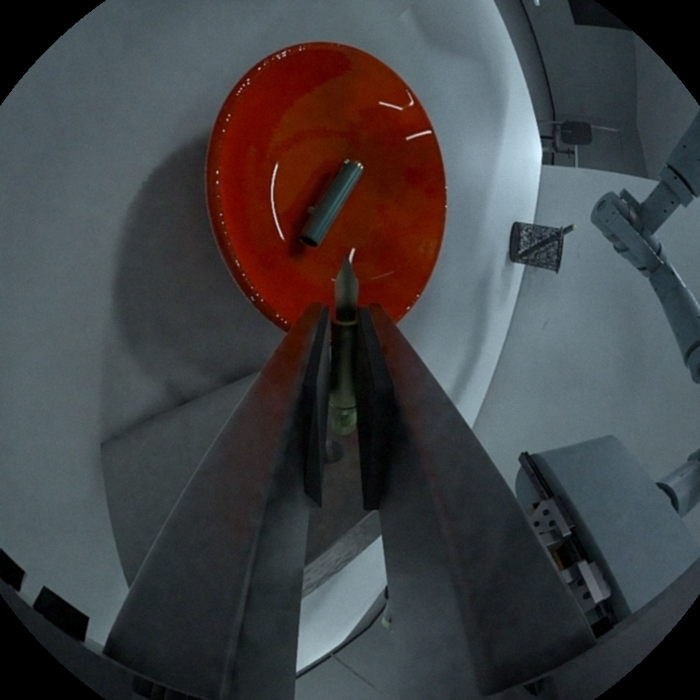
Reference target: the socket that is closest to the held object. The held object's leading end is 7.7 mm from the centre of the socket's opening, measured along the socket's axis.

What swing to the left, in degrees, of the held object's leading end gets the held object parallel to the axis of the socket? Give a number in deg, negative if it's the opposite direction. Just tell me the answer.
-4.1
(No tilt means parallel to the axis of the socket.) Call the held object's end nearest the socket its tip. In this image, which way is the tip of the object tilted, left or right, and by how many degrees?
Left, 4.1 degrees
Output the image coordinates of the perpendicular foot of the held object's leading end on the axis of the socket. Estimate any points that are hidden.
(326, 437)
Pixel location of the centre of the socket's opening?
(328, 452)
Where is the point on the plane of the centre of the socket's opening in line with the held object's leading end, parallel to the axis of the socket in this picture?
(344, 442)
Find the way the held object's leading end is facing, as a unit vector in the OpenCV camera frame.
[-0.03, 0.90, 0.44]
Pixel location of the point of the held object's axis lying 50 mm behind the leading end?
(346, 290)
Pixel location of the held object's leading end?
(343, 427)
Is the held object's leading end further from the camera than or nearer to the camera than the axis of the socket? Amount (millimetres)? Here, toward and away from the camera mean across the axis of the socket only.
further, 4.2 mm
